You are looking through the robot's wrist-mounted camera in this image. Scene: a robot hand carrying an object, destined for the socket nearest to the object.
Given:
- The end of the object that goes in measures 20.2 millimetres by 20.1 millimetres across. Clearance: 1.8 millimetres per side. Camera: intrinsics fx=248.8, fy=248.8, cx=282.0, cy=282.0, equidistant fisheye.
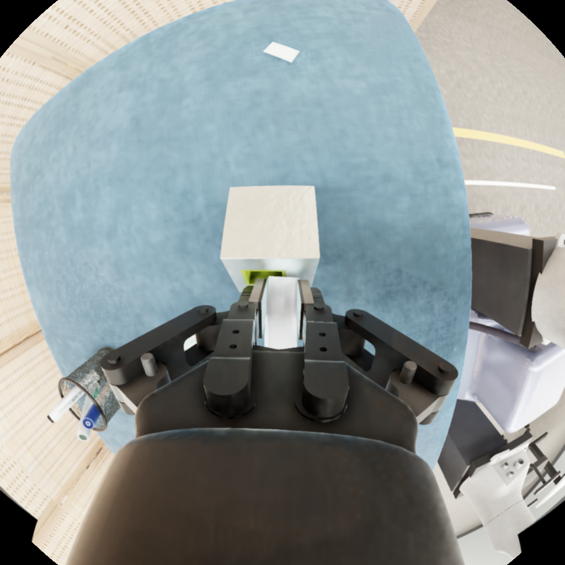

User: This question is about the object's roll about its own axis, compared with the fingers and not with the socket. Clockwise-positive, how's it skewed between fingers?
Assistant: +9°
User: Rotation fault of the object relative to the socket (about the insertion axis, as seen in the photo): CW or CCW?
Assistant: CW
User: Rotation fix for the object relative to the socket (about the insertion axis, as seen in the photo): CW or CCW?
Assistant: CCW
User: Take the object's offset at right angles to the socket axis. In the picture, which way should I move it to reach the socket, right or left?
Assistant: left
